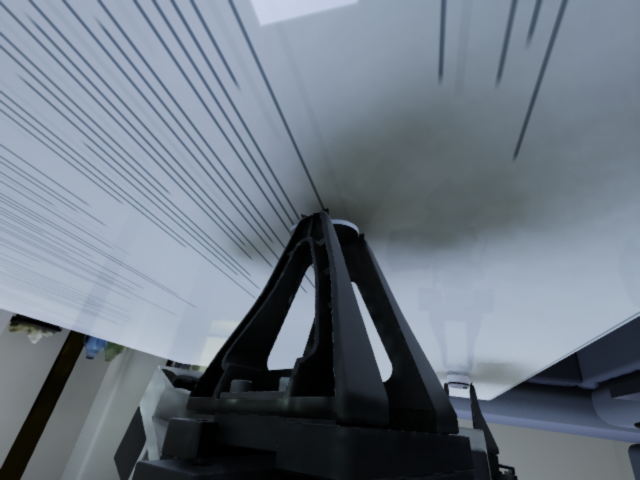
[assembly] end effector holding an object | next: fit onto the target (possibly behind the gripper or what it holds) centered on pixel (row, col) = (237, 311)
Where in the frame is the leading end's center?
(335, 229)
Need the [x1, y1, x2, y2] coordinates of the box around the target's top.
[289, 226, 332, 248]
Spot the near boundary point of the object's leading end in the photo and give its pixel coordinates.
(337, 217)
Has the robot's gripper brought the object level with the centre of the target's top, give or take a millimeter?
yes
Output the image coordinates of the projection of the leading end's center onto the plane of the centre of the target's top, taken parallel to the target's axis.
(335, 228)
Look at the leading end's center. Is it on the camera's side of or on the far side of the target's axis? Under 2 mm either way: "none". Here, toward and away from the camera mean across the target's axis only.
camera's side
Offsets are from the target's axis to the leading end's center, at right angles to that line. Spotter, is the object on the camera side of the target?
Yes
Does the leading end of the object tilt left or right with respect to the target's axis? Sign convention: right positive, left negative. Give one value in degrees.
-6
